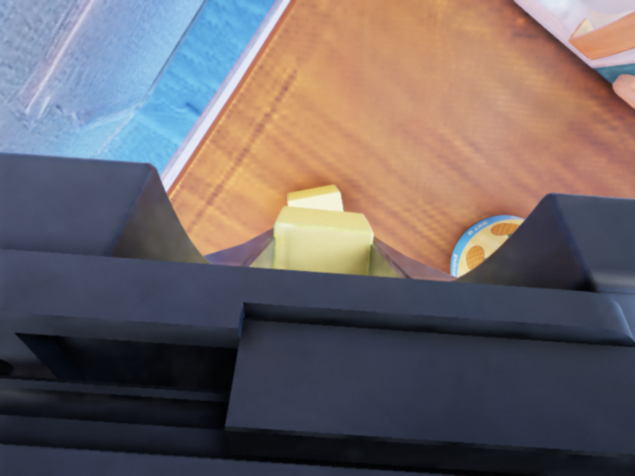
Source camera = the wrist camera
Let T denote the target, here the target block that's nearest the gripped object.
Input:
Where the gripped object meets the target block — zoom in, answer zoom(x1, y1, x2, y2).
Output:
zoom(200, 120, 450, 370)
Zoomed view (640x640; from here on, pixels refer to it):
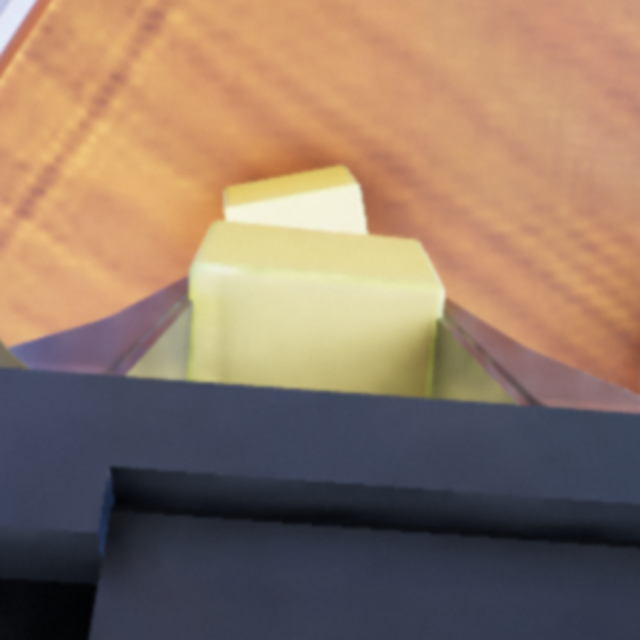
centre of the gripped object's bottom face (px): (307, 336)
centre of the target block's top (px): (303, 259)
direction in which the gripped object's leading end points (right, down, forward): [0.00, -0.23, 0.97]

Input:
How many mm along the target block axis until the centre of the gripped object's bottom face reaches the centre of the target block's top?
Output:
Unclear from nearly end-on: roughly 85 to 112 mm. A side view would help.
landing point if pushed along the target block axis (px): (274, 216)

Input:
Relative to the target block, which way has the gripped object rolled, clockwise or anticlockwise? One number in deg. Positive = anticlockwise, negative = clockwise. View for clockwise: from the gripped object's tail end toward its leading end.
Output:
-15

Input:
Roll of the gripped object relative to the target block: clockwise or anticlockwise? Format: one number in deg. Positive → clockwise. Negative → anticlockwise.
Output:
15

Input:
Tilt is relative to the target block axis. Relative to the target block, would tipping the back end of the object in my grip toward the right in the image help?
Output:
Yes

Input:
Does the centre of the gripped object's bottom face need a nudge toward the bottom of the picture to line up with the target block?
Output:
yes

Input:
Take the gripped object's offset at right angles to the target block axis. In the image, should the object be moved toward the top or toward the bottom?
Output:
Bottom
